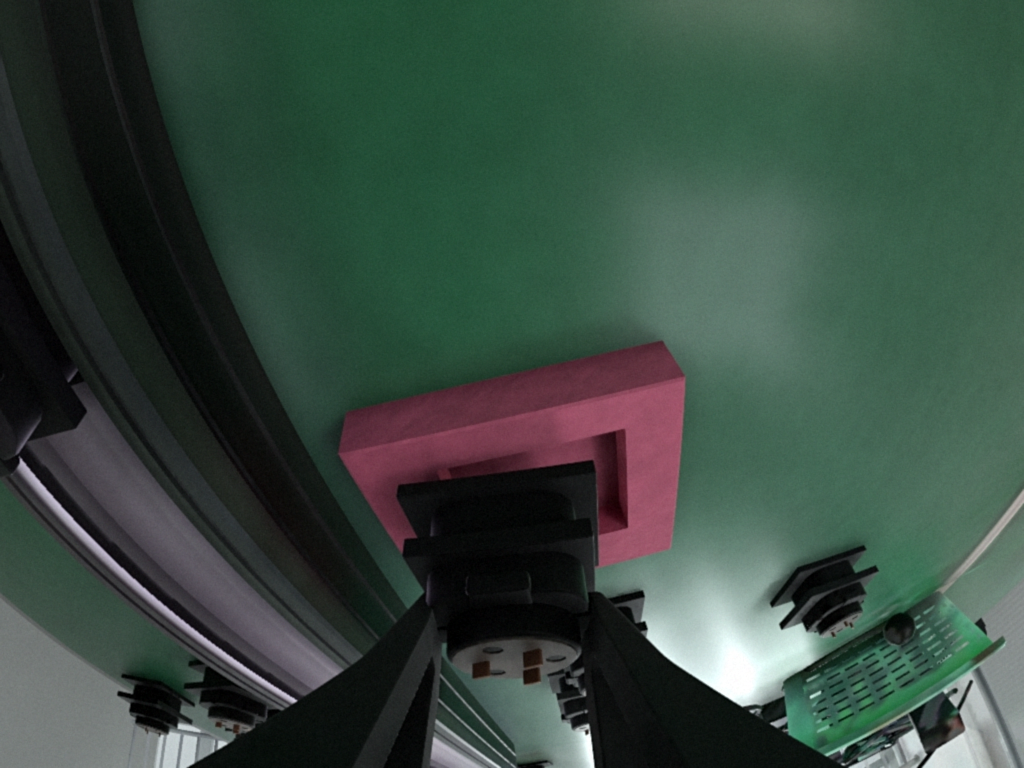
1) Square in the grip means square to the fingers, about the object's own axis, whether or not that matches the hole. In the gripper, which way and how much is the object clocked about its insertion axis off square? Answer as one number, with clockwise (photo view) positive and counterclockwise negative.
-9°
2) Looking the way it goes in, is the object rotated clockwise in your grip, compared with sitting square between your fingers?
No
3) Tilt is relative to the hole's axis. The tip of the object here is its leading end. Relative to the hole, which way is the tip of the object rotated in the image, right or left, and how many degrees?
Right, 4 degrees
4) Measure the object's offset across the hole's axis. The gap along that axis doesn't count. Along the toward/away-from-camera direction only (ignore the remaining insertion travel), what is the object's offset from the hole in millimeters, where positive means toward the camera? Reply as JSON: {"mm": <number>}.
{"mm": 5}
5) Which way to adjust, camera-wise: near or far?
Far.
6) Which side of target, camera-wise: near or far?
Near.
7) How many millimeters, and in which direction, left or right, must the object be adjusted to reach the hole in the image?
10 mm, right
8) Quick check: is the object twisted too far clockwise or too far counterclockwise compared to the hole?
clockwise
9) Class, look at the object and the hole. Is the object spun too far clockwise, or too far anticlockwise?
clockwise
